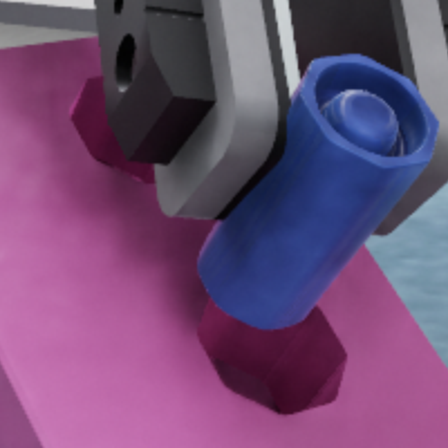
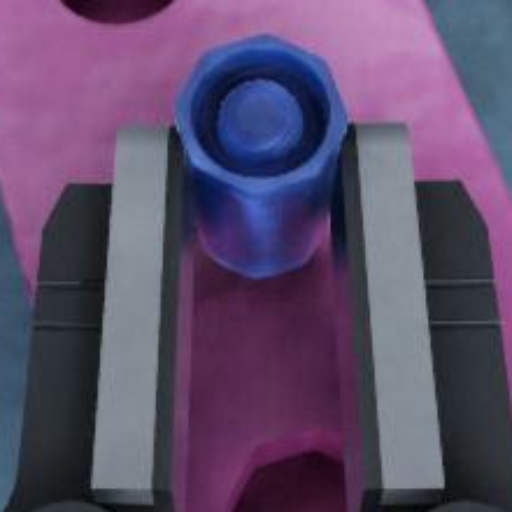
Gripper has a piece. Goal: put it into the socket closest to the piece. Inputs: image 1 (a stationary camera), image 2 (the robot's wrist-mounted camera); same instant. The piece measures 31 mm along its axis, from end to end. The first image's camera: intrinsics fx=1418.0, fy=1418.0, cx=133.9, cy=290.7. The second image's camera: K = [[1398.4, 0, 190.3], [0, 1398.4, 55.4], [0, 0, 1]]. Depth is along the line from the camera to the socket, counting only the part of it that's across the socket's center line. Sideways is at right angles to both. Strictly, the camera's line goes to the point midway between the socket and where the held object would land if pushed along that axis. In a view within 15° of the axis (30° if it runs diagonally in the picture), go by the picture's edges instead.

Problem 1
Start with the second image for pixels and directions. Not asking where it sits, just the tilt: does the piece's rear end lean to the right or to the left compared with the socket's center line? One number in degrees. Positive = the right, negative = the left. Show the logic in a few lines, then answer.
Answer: Leading end at (260, 213)
30 mm back along its center line: (260, 115)
If it were straight, that would be at (264, 118)
The difference has a component of 3.8 px to the left
At about 10.56 px/mm, that's 3.8 / 10.56 = 0.4 mm
Its rear end leans asin(0.4 / 30) = 1° that way, so its leading end points to the right
Answer: -1
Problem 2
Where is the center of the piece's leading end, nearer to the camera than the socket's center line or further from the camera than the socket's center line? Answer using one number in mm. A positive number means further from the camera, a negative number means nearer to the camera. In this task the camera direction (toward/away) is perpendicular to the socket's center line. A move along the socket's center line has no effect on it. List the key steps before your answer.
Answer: The second image: leading end at (260, 213), socket at (209, 215)
The first image: leading end at (255, 278), socket at (273, 345)
Let g be the gap along the axis, d the offset away from the second image's camera, and s the offset to the right in the second image
s ≈ 6.1 mm
In the second image it looks -0.2 mm out along the axis: 0.3 g + 0.95 d - 0.06 s = -0.2
In the first image it looks 5.3 mm out along the axis: 0.68 g - 0.55 d - 0.49 s = 5.3
Solving: g = 9.8 mm, d = -2.9 mm
Answer: -2.9
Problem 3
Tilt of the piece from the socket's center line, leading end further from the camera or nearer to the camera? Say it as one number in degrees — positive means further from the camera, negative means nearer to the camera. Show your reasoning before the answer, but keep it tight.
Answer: If it were straight, the piece would be seen about 17° from end-on
It's seen about 18° from end-on
Its rear end leans 18 - 17 = 1° further from the camera, so its leading end points nearer to the camera
Answer: -1
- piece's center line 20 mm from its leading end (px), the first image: (326, 174)
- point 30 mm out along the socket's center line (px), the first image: (378, 196)
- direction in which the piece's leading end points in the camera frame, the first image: [-0.33, 0.57, 0.75]
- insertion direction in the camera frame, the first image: [-0.32, 0.58, 0.75]
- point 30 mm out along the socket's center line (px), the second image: (202, 127)
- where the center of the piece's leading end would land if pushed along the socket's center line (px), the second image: (259, 237)
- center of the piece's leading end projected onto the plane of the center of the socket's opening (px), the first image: (225, 323)
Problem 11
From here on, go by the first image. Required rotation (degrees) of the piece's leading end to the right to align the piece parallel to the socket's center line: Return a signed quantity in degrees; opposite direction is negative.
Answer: 1
